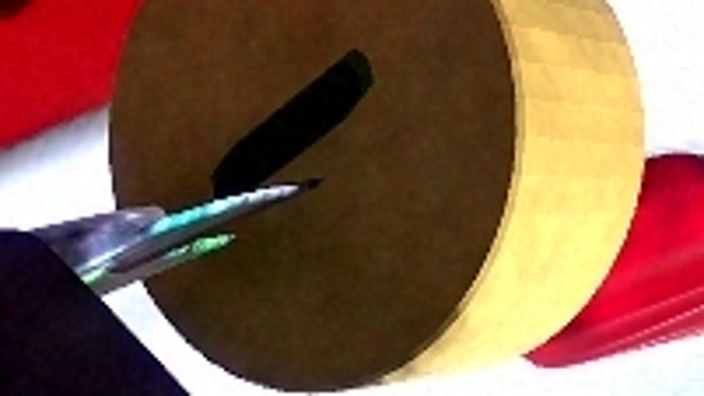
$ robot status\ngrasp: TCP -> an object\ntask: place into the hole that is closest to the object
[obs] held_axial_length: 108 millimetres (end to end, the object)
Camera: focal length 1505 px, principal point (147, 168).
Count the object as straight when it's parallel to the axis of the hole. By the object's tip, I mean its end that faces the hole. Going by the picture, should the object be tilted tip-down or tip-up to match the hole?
tip-down
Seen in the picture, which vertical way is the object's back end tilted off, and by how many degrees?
Down, 11.2°
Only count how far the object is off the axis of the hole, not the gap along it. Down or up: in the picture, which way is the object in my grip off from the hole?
down
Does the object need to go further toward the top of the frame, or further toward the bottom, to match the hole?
Further toward the top
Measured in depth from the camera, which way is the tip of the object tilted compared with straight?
Away from the camera
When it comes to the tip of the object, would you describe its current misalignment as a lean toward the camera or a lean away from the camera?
Away
